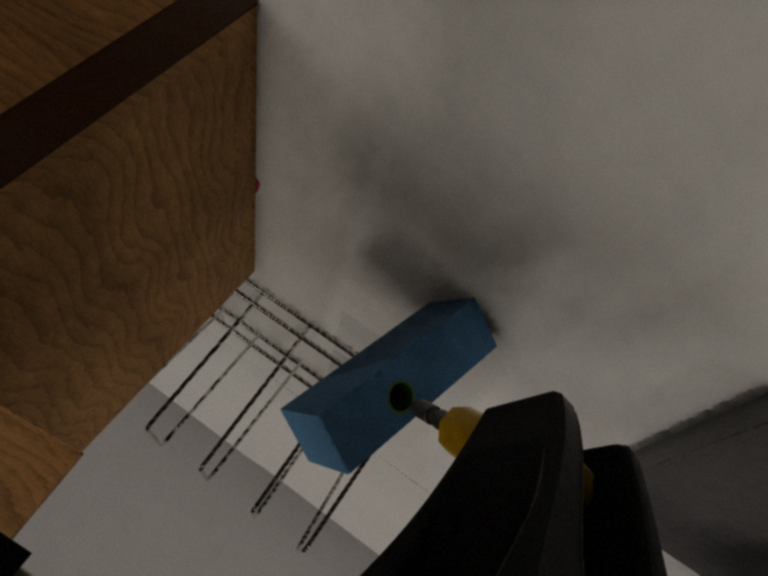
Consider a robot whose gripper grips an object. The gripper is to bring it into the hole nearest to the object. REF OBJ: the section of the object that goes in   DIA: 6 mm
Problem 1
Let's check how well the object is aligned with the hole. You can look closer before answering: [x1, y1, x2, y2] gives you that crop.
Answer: [320, 310, 490, 480]
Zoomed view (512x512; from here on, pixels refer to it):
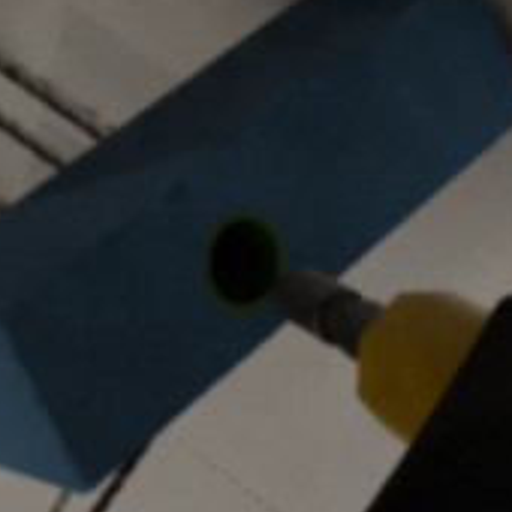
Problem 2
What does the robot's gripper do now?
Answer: Tilt the object's back end 11° up in the image and 11° farther from the camera, pivoting on its leading end. Shift the object 2 mm up in the image and 6 mm farther from the camera. Then push it straight in.
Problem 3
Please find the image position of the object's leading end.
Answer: (282, 284)
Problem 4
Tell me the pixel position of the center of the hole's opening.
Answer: (244, 262)
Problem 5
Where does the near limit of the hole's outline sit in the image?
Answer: (209, 258)
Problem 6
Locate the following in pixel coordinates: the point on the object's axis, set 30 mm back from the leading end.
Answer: (422, 362)
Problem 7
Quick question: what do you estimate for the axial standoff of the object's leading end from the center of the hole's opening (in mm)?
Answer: 16 mm
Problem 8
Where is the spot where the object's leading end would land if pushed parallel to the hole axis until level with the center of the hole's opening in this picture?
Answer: (199, 274)
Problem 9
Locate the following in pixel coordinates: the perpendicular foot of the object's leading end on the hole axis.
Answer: (329, 270)
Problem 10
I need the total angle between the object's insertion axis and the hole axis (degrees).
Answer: 15°
